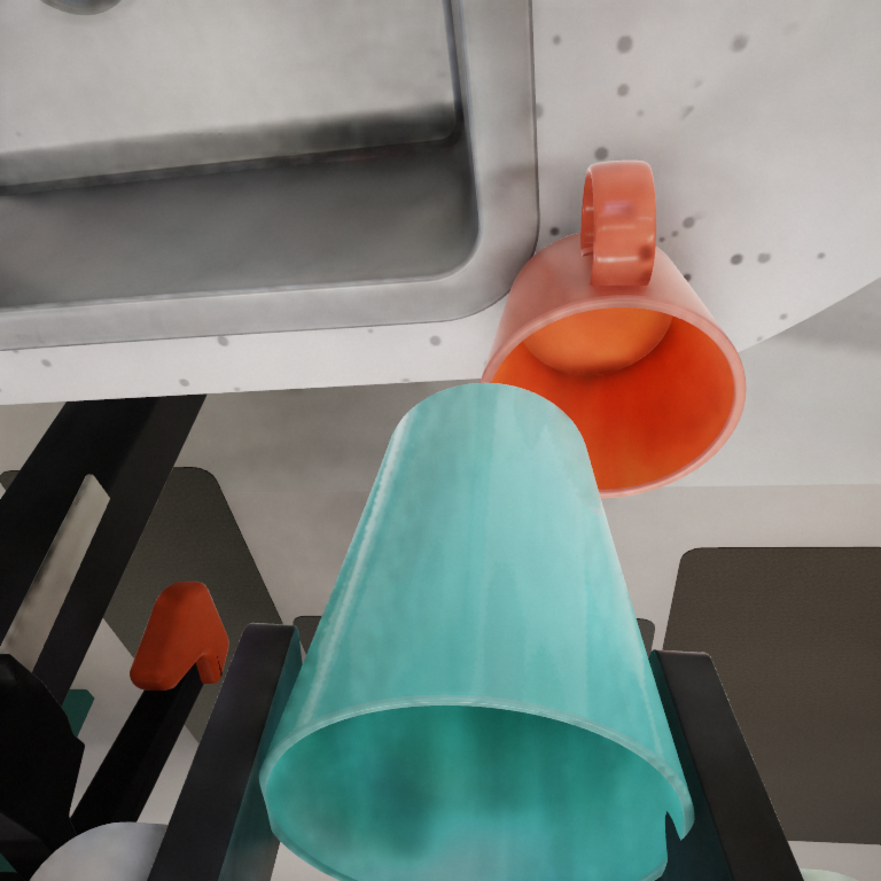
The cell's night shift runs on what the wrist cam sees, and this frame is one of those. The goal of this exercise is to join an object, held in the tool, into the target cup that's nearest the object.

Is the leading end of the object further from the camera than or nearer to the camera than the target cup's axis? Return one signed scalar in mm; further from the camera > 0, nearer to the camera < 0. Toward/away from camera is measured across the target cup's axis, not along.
-14
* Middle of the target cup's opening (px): (607, 411)
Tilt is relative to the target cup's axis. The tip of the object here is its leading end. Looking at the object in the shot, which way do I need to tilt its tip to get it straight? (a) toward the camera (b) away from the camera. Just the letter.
a
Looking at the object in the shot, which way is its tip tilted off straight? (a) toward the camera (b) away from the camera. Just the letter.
b
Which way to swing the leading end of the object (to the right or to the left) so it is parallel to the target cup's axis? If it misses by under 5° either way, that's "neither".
neither
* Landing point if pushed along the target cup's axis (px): (490, 369)
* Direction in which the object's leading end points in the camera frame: [0.08, -0.60, 0.80]
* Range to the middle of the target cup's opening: 16.4 cm
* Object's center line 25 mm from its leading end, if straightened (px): (482, 575)
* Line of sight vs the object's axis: 39°
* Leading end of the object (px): (486, 464)
